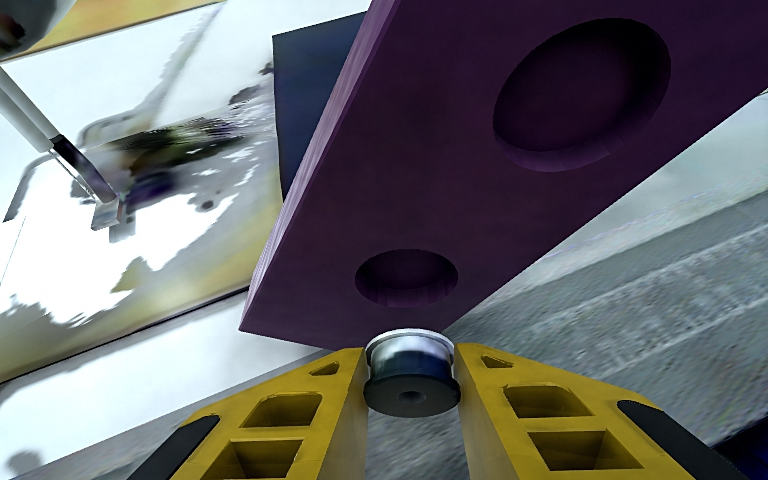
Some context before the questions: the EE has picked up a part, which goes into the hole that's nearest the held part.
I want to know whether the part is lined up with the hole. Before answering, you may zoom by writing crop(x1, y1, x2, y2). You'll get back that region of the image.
crop(260, 210, 520, 470)
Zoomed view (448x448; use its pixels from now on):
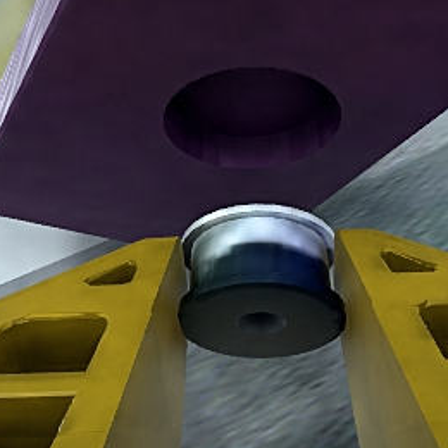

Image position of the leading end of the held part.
(258, 248)

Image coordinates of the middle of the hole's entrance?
(251, 122)

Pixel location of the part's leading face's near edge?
(256, 204)

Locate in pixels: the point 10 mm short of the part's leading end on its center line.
(260, 317)

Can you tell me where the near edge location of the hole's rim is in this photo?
(249, 66)

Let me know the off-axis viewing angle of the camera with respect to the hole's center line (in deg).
56 degrees

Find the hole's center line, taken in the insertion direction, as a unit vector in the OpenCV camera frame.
[0.00, -0.76, 0.65]

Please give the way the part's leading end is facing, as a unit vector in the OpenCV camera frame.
[0.02, -0.69, 0.73]

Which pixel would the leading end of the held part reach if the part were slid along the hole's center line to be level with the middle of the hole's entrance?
(253, 135)

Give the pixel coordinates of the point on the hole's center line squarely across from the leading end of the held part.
(257, 237)

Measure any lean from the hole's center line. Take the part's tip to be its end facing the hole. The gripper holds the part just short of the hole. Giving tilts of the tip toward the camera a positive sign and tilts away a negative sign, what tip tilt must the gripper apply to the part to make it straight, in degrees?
+6°

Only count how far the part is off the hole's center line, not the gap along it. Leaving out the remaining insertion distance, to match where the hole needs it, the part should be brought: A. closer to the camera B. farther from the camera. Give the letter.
A
